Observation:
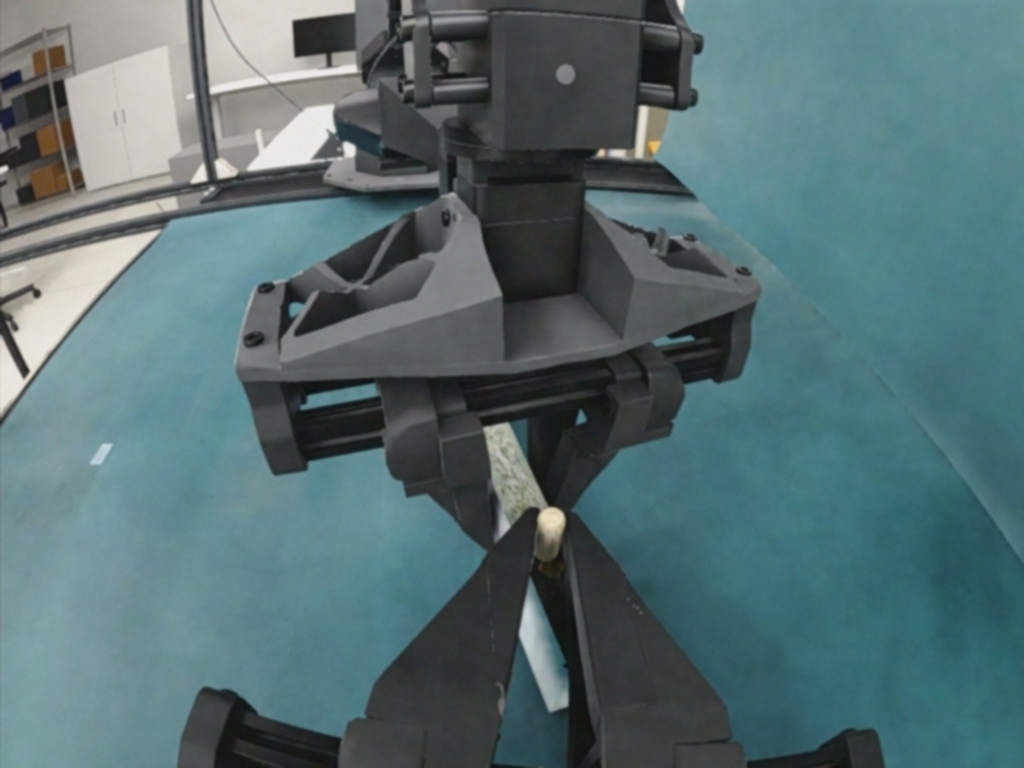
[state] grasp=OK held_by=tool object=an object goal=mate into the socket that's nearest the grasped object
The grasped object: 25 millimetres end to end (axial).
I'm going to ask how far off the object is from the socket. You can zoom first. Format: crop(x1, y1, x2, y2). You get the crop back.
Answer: crop(470, 470, 600, 600)
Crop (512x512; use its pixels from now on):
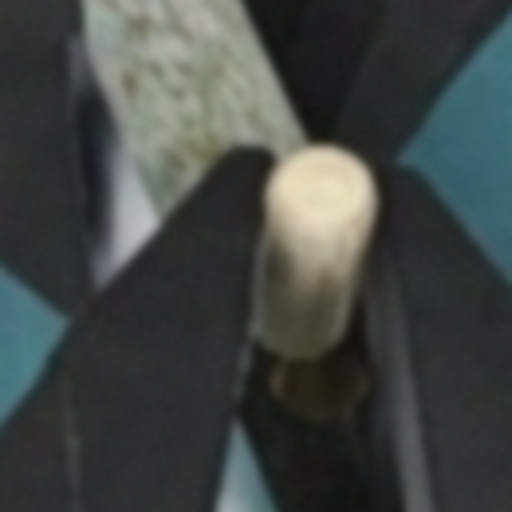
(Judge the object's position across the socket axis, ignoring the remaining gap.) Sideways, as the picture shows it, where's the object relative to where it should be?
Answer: Too far left
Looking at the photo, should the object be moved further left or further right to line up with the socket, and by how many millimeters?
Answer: Further right, 2.9 mm
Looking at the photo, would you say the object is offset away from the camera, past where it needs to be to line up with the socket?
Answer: Yes
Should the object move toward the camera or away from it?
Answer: toward
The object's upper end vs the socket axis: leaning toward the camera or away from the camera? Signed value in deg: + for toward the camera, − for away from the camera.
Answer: 7.0
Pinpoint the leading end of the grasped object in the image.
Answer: [295, 325]
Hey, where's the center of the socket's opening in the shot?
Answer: [320, 378]
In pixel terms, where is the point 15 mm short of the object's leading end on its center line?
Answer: [312, 243]
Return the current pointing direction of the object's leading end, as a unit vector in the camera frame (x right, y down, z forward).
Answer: [-0.03, 0.69, 0.72]
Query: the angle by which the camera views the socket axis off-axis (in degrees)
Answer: 31.2
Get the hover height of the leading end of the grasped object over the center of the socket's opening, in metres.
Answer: 0.0015
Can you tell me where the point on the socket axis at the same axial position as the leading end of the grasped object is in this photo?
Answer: [322, 368]
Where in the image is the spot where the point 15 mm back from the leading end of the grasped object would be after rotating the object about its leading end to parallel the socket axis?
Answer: [312, 222]
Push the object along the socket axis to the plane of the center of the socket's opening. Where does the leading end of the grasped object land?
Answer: [293, 334]
